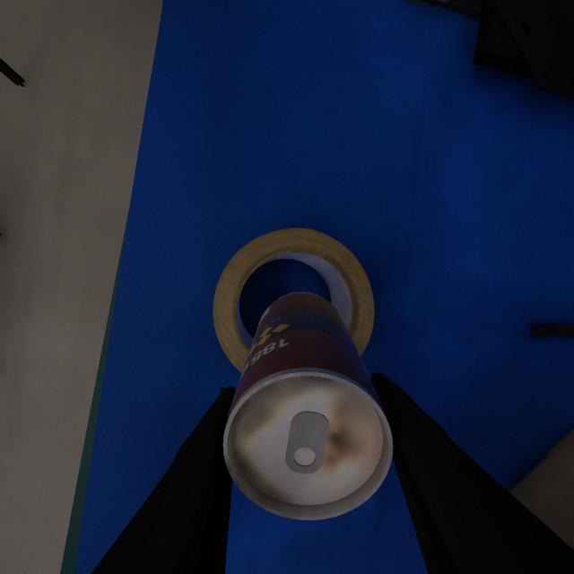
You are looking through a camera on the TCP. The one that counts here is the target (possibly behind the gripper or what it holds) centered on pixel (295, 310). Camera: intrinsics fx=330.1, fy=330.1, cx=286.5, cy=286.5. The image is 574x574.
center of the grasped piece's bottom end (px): (301, 332)
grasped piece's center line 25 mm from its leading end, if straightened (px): (309, 339)
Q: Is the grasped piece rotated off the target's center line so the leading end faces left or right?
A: right
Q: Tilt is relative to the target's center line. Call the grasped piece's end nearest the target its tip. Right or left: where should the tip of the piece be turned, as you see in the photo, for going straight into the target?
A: left
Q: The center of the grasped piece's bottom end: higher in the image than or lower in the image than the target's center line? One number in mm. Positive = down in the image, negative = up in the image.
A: 12
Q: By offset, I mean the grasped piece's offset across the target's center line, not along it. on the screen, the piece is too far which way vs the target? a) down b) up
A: a
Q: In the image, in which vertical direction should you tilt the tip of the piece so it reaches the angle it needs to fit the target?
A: Down
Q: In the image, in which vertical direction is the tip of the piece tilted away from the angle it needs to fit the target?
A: Up
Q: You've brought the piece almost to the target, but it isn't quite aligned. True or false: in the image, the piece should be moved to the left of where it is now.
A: True
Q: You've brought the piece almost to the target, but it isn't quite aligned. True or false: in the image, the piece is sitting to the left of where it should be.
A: False
